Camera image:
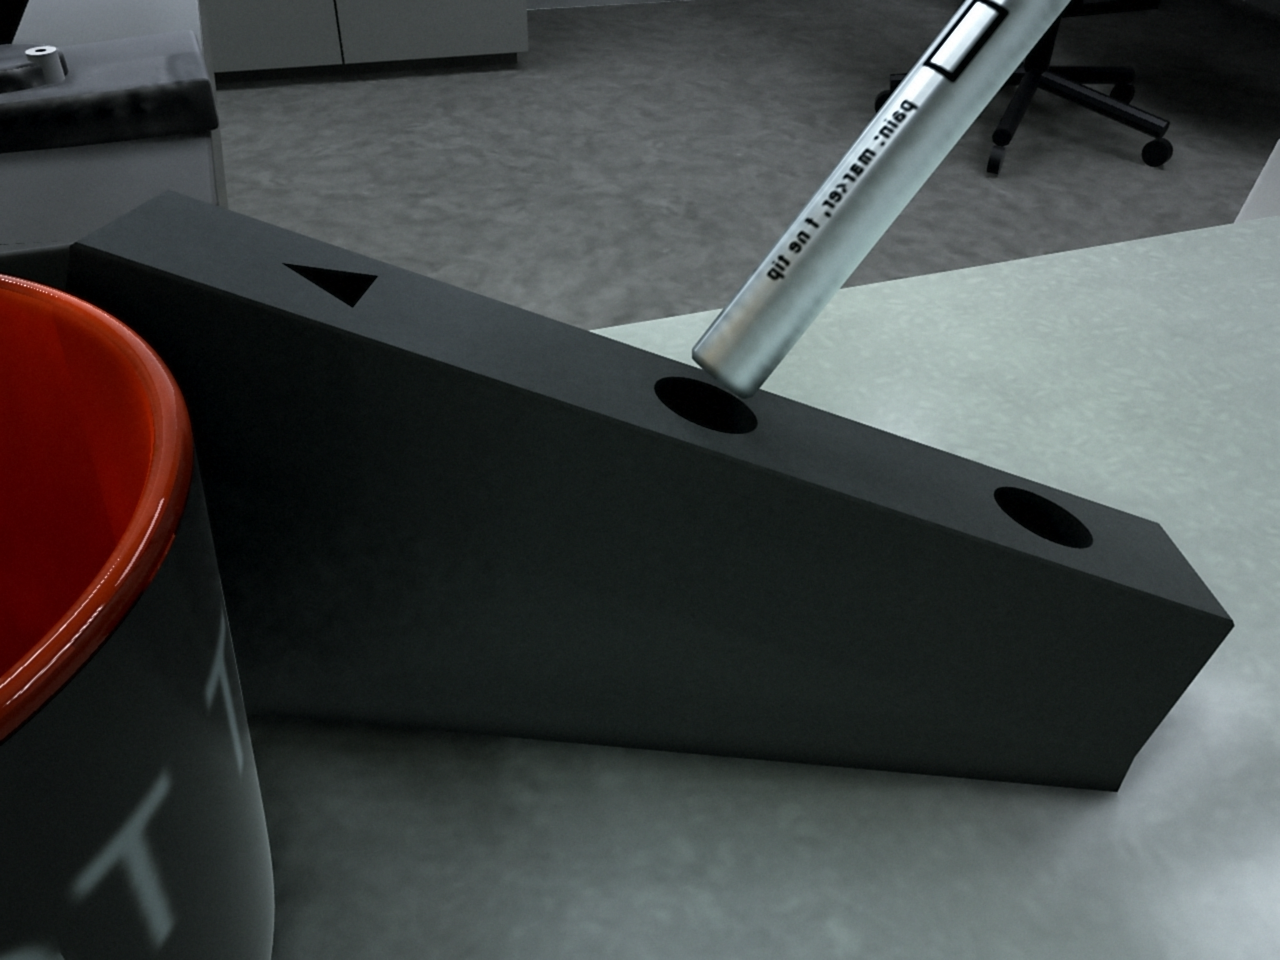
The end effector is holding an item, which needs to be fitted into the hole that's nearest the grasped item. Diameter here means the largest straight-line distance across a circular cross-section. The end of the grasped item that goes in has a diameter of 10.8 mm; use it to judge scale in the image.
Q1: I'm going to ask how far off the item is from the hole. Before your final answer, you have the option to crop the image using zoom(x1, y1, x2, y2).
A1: zoom(530, 150, 950, 570)
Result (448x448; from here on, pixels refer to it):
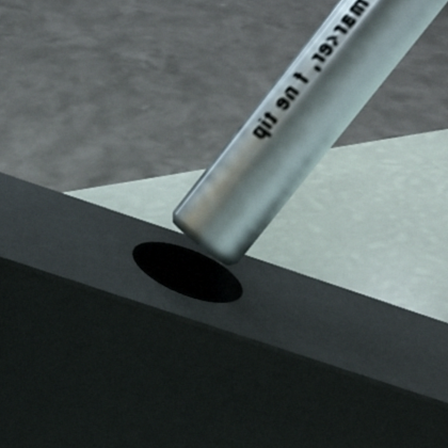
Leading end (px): (200, 244)
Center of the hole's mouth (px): (187, 271)
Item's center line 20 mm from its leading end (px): (297, 120)
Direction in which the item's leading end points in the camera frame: [-0.61, 0.77, 0.18]
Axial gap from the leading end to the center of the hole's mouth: 4.5 mm
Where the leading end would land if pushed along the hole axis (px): (187, 273)
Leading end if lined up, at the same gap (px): (200, 242)
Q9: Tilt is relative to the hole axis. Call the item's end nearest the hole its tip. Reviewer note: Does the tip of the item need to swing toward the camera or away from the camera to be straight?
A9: The tip needs to swing 17° away from the camera.
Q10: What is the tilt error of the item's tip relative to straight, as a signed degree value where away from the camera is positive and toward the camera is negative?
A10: -17°
